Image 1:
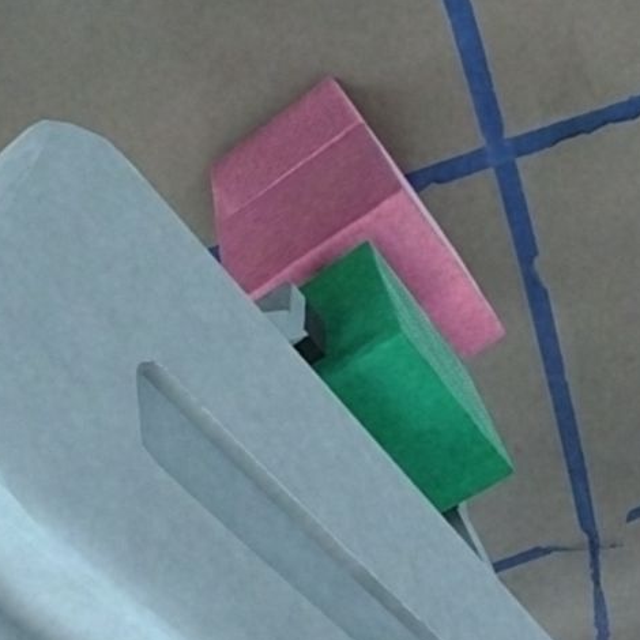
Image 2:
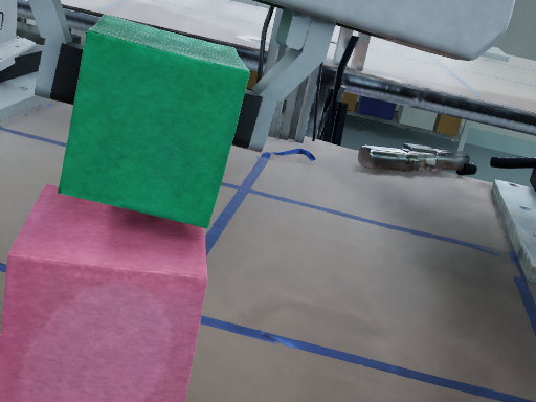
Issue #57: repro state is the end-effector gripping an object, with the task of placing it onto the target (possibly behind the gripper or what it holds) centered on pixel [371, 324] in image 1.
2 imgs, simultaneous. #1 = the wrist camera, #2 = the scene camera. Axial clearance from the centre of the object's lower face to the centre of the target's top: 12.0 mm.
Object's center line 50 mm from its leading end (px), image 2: [177, 38]

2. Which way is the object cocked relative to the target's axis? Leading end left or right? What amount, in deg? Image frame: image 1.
Right, 2.6°

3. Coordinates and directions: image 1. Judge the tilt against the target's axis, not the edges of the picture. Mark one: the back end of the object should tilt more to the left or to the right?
right
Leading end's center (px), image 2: [138, 183]
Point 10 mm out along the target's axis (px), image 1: [378, 343]
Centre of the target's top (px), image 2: [119, 226]
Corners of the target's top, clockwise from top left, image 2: [44, 182], [205, 206], [209, 279], [6, 252]

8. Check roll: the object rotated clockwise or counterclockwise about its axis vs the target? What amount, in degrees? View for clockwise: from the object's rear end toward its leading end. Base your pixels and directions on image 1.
Counterclockwise, 1.1°
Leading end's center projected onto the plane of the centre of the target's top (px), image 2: [133, 216]
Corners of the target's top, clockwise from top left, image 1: [222, 313], [405, 186], [508, 335], [342, 441]
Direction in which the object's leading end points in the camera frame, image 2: [-0.30, 0.91, 0.30]

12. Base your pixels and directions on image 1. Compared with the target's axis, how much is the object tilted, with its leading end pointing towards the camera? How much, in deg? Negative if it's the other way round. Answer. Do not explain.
-5.5
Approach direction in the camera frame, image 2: [-0.20, 0.92, 0.33]

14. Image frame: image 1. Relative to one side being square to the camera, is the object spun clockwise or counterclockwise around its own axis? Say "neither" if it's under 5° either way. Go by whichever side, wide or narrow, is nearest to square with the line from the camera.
Counterclockwise
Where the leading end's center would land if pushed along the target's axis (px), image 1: [333, 334]
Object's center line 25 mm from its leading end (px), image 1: [348, 406]
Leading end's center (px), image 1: [340, 357]
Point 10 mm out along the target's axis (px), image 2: [123, 198]
